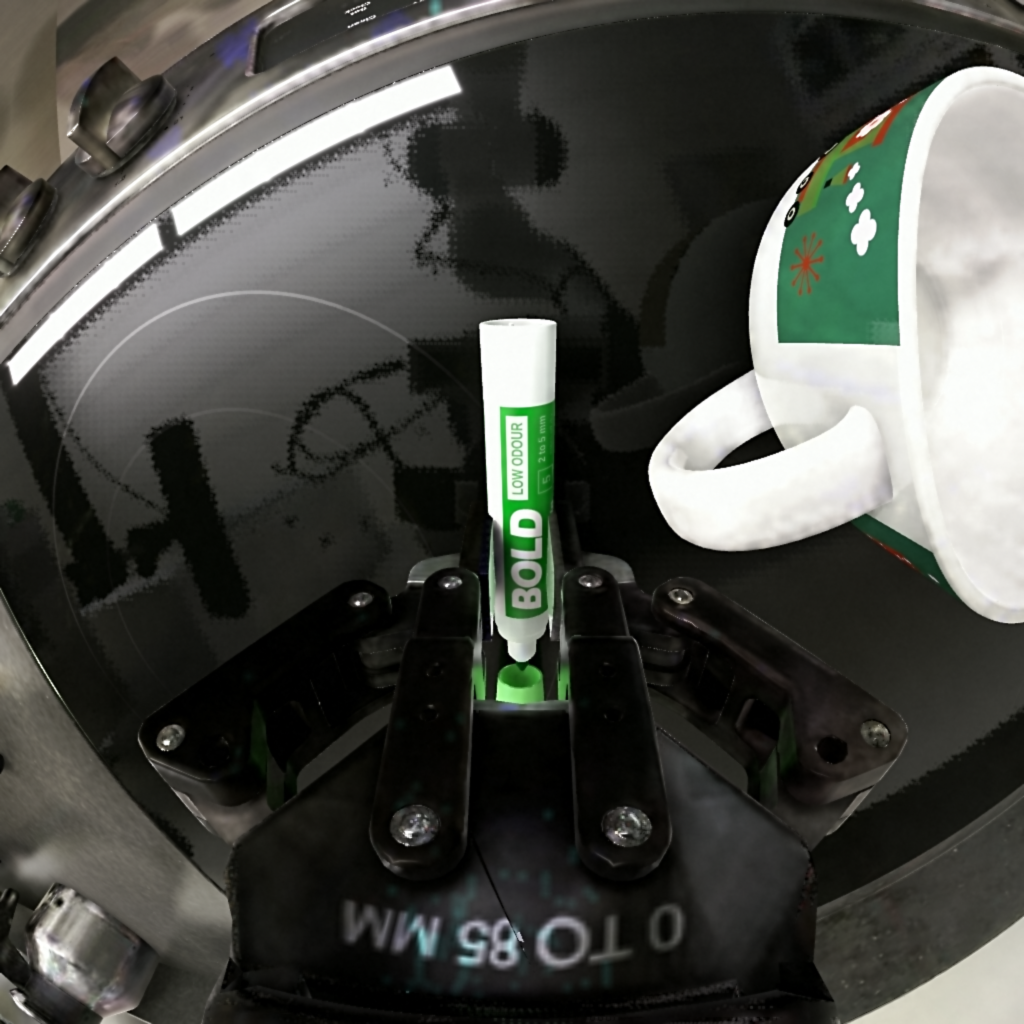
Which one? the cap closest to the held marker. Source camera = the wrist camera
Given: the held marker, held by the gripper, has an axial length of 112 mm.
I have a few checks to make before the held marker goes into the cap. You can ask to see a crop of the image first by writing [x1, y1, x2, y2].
[460, 570, 600, 710]
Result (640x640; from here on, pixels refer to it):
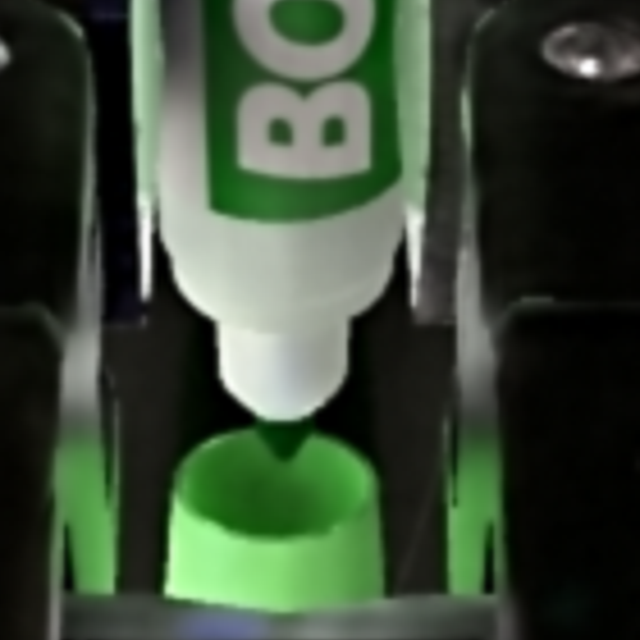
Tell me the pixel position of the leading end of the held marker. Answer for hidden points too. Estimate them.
[284, 454]
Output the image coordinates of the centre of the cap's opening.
[275, 482]
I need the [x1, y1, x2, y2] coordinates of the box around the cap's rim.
[182, 431, 367, 537]
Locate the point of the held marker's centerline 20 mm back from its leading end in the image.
[282, 253]
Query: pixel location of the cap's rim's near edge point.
[275, 538]
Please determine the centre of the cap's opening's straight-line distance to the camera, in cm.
17.5 cm
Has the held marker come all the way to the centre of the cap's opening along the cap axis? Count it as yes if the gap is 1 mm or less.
Yes
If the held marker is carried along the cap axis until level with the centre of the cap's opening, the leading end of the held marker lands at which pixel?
[284, 462]
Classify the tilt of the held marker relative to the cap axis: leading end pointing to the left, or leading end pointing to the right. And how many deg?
0°
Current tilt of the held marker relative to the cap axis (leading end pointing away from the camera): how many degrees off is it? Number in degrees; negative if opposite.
10
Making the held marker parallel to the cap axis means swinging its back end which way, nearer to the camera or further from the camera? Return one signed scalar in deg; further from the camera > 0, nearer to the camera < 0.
10
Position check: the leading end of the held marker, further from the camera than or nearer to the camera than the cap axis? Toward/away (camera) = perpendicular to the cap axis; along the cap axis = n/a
Further
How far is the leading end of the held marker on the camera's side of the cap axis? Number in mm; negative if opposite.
-2.6
